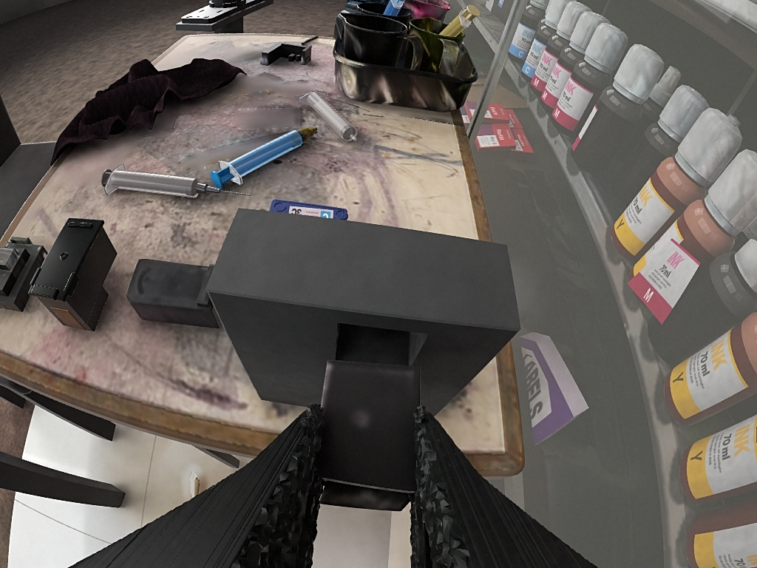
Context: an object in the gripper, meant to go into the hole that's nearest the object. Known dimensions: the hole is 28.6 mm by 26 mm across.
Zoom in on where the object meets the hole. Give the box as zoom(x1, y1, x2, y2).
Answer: zoom(250, 280, 520, 550)
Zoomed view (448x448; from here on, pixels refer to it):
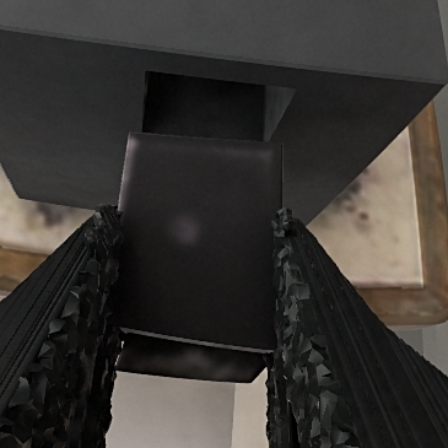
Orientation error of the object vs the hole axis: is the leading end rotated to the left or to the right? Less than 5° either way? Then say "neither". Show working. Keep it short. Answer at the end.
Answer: Leading end at (206, 165)
30 mm back along its center line: (191, 333)
If it were straight, that would be at (193, 333)
The difference has a component of 2.1 px to the left
At about 6.18 px/mm, that's 2.1 / 6.18 = 0.3 mm
Its back end leans asin(0.3 / 30) = 1° that way, so its leading end points to the right
Final answer: neither
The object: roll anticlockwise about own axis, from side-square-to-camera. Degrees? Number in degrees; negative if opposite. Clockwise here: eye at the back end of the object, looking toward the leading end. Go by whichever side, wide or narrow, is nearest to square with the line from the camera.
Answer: 3
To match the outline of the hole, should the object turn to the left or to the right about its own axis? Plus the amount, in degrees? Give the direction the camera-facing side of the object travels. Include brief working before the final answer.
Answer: Across its leading end, its midline runs from (138, 159) to (276, 170)
Matched to the hole, that would run from (138, 156) to (274, 172)
So it's rolled about 8° to the left
Final answer: 8° right
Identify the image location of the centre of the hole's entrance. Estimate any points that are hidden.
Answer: (211, 115)
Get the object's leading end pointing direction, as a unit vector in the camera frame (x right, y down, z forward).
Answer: [0.08, -0.83, 0.56]
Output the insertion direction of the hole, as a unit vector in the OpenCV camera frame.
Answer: [0.07, -0.82, 0.57]
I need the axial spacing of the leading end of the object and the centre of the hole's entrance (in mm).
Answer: 11.0
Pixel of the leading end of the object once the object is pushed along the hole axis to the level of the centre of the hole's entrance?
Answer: (211, 110)
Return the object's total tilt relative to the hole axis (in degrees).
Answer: 1
